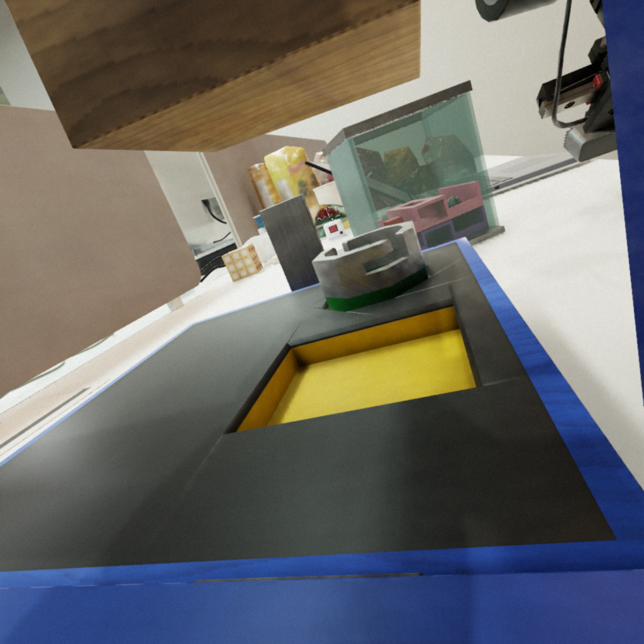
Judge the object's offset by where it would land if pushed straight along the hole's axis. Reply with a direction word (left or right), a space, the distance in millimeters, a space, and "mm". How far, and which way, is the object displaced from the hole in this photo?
right 3.2 mm
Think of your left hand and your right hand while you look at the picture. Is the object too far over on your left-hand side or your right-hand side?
It's too far over on the right-hand side.
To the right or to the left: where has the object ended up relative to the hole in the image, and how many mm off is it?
To the right, 3.2 mm
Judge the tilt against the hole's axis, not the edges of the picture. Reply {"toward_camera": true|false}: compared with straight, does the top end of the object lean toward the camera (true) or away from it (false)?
{"toward_camera": true}
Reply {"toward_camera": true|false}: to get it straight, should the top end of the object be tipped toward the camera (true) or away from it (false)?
{"toward_camera": false}
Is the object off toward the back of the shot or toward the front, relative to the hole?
Toward the front
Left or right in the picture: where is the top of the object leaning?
Right
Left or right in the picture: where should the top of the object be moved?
Left
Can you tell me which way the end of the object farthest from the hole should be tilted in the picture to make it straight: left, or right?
Left
